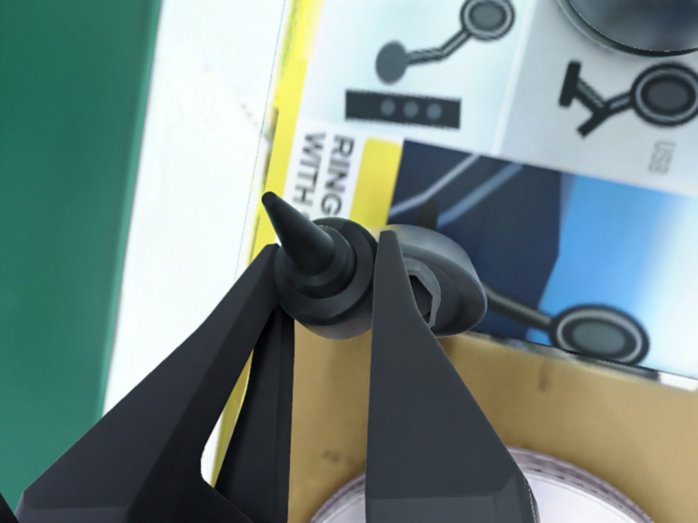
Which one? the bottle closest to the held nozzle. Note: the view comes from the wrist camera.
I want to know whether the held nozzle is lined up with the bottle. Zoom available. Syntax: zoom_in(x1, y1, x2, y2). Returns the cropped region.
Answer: zoom_in(130, 80, 520, 470)
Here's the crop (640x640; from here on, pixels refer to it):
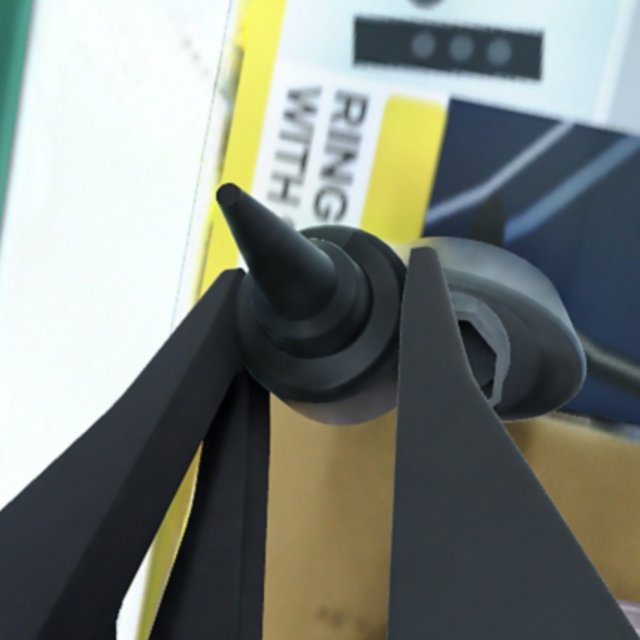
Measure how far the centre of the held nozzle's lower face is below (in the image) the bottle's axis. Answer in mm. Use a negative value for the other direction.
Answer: -6
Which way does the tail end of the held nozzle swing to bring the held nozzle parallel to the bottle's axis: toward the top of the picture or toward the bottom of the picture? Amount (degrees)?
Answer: 27 deg down
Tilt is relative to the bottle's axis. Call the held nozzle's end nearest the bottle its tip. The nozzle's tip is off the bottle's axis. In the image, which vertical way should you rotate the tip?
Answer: Up
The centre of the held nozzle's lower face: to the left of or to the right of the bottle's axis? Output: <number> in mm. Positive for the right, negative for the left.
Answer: -14
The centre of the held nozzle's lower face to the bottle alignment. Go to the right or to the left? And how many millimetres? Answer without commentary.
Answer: 14 mm right
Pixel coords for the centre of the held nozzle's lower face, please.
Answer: [346, 341]
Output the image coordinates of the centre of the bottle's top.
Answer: [442, 369]
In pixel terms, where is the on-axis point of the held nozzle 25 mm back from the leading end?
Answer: [301, 285]
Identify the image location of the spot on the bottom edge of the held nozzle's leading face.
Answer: [336, 426]
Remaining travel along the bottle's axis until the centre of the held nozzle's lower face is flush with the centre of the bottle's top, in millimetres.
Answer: Unclear when looking along the axis: probably 4 to 20 mm. A look from the side would settle it.
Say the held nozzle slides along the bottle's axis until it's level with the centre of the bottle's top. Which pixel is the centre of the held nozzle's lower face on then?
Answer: [358, 329]
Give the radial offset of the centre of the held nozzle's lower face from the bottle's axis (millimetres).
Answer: 15
